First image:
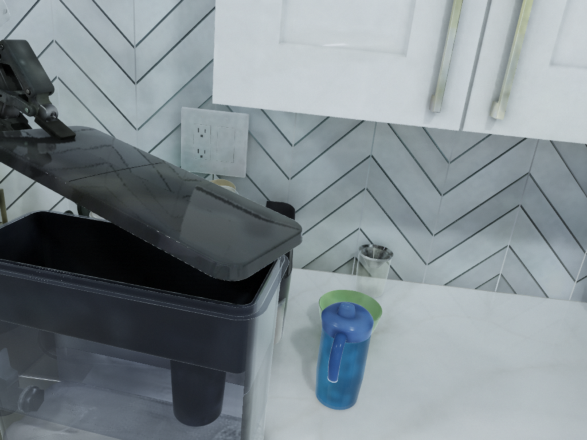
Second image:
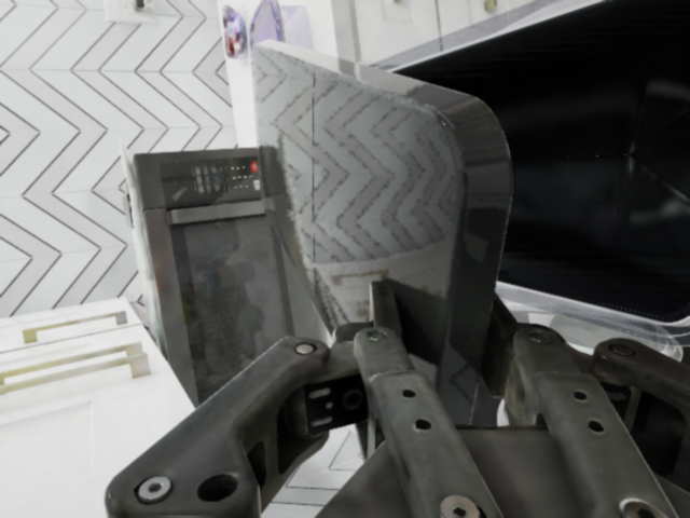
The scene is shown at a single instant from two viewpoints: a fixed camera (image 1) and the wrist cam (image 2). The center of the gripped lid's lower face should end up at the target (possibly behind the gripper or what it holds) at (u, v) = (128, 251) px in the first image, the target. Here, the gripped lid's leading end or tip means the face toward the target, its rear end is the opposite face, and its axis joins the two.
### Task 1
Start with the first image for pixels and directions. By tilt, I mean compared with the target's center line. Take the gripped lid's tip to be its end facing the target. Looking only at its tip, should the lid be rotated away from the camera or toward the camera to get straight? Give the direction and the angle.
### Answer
Toward the camera, 4.3°
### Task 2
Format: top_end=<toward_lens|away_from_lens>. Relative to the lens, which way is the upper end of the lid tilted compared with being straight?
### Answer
top_end=toward_lens
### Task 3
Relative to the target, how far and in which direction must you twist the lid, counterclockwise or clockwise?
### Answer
Twist it 16.1° counterclockwise.
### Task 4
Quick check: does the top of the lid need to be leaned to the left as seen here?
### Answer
Yes.
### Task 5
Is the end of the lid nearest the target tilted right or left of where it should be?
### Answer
left
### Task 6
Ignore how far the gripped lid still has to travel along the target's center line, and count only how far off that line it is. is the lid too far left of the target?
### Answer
no
